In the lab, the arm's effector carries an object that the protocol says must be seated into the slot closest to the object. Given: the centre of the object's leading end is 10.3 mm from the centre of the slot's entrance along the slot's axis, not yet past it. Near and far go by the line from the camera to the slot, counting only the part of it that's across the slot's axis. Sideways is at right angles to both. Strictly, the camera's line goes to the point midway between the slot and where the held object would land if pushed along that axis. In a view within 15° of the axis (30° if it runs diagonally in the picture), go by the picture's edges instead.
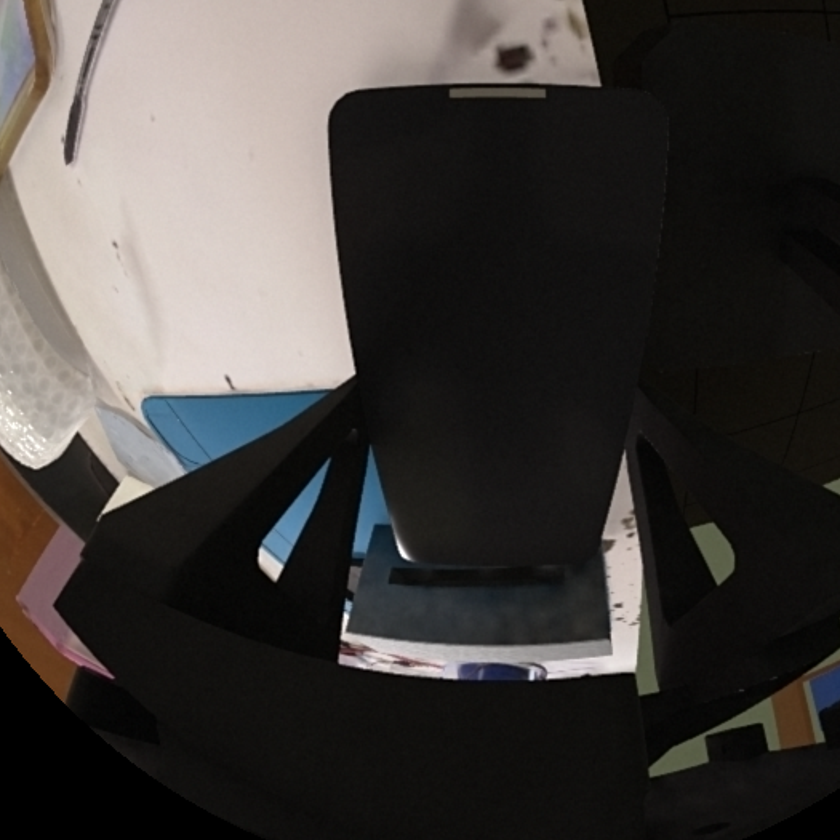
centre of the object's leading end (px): (498, 558)
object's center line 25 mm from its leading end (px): (498, 519)
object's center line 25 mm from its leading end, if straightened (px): (479, 527)
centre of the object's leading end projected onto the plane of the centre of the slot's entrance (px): (505, 569)
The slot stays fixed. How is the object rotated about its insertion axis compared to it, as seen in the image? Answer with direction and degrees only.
counterclockwise 3.8 degrees
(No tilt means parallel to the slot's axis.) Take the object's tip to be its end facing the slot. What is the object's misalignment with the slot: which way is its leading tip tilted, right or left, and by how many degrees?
Left, 15.1 degrees
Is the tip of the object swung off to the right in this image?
No.
